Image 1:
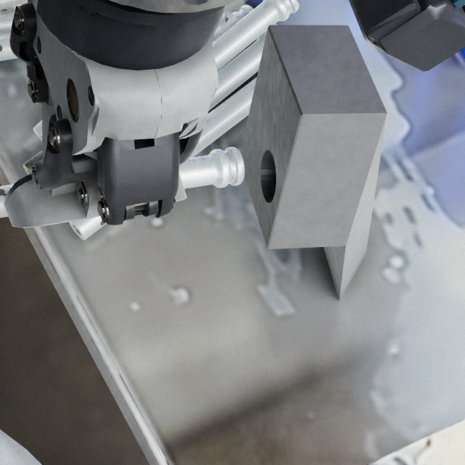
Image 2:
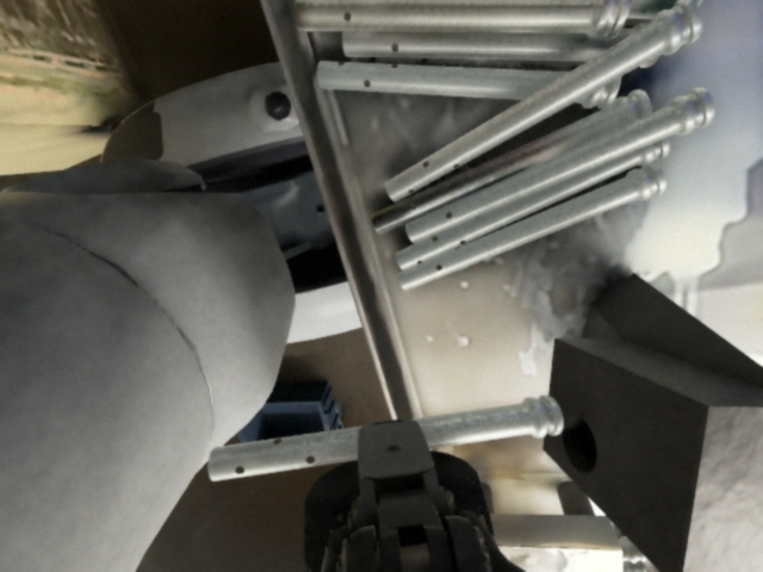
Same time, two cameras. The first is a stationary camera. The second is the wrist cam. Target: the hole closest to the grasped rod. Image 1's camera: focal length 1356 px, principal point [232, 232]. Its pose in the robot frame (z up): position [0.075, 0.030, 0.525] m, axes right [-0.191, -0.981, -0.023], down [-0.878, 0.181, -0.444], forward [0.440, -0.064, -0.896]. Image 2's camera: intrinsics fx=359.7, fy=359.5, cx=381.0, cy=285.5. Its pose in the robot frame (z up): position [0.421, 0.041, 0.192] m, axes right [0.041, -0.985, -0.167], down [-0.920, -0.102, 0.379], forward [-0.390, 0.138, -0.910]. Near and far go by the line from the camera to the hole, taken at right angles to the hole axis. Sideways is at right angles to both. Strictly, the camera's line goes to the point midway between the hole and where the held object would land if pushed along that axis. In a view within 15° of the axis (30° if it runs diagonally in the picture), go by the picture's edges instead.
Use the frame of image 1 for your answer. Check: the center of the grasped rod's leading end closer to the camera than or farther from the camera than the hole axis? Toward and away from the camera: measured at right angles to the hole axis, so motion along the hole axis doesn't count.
Farther

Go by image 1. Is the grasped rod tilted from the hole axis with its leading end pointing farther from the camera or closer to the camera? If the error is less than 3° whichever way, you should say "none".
Farther

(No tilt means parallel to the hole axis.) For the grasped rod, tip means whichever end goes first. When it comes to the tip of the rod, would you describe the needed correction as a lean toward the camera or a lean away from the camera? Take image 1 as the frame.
Toward

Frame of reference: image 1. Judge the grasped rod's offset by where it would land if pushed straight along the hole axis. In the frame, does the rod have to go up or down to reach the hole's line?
It has to go down in the frame.

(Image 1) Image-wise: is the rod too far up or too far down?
Too far up

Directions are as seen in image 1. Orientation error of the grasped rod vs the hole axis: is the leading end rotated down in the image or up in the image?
Up

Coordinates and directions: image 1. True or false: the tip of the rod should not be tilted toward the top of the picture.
True
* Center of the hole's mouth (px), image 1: [268, 176]
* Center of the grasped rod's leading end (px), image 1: [237, 165]
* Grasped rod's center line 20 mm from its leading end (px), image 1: [188, 173]
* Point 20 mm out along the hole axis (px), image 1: [216, 177]
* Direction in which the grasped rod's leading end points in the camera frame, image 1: [0.92, -0.16, 0.36]
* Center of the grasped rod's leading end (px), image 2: [553, 414]
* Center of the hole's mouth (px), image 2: [578, 443]
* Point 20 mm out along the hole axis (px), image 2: [528, 444]
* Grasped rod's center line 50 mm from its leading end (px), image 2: [425, 433]
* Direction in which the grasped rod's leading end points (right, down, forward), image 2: [0.99, -0.12, 0.07]
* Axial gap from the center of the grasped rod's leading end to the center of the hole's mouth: 9.1 mm
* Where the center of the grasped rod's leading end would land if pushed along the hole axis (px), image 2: [576, 414]
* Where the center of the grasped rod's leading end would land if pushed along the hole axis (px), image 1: [260, 165]

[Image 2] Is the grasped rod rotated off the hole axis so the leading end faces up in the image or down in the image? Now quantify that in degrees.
Up, 8°

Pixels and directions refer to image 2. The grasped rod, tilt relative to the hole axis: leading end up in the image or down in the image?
Up
